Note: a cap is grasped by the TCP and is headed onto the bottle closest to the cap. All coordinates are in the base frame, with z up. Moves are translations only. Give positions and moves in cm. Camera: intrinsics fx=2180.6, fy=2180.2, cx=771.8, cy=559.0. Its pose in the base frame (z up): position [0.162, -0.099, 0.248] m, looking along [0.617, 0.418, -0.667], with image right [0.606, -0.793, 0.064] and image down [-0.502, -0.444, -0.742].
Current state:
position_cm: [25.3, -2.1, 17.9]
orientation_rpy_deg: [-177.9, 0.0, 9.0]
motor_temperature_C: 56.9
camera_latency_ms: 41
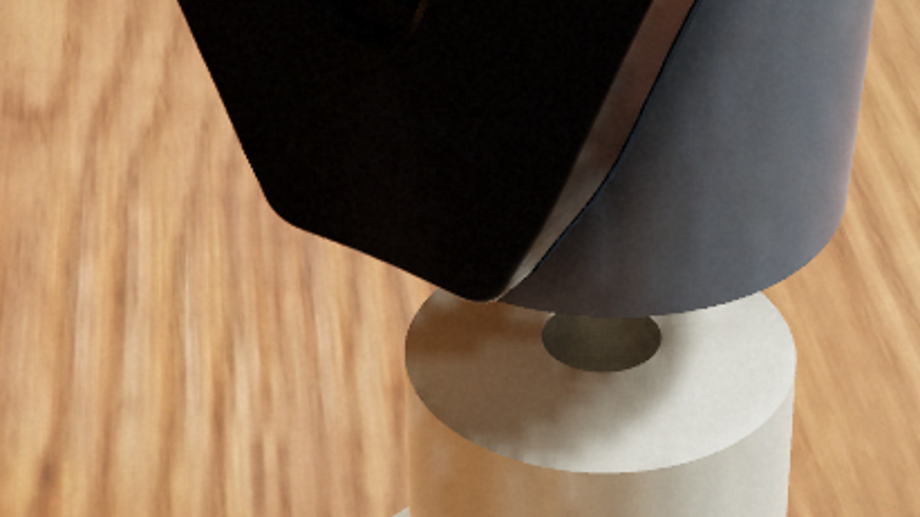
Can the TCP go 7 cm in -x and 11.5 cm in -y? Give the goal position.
[18.3, -13.6, 17.9]
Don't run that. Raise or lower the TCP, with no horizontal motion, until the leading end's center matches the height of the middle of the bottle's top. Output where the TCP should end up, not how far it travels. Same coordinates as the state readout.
[25.3, -2.1, 16.6]
